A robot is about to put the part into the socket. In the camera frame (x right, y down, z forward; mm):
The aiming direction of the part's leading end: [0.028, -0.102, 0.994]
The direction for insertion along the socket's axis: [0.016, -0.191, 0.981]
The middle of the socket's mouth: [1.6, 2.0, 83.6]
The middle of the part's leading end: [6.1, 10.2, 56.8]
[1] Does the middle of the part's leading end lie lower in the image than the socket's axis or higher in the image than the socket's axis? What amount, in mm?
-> lower, 3 mm
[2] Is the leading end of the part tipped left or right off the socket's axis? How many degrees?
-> right, 1°
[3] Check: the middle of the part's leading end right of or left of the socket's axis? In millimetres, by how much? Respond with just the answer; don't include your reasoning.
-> right, 5 mm
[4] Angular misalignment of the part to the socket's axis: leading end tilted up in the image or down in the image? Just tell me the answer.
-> down
